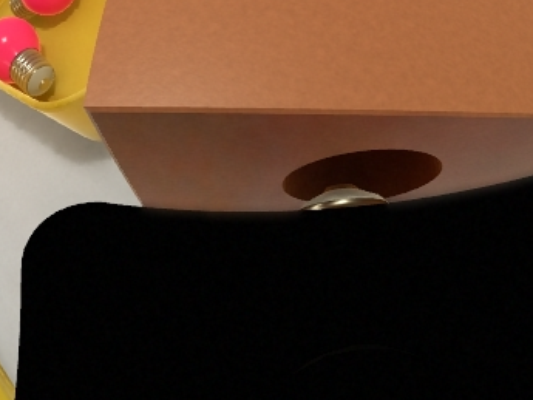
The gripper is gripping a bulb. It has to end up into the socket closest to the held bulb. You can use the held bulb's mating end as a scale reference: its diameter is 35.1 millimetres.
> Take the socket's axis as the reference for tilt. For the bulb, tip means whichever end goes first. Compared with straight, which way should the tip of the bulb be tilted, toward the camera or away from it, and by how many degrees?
Away from the camera, 3°
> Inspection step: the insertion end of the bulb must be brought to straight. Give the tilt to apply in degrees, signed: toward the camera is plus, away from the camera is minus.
-3°
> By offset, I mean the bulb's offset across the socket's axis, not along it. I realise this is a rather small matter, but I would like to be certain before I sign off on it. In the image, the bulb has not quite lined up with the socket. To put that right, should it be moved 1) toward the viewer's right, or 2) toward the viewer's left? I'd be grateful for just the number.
1
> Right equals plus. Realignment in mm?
5.3 mm
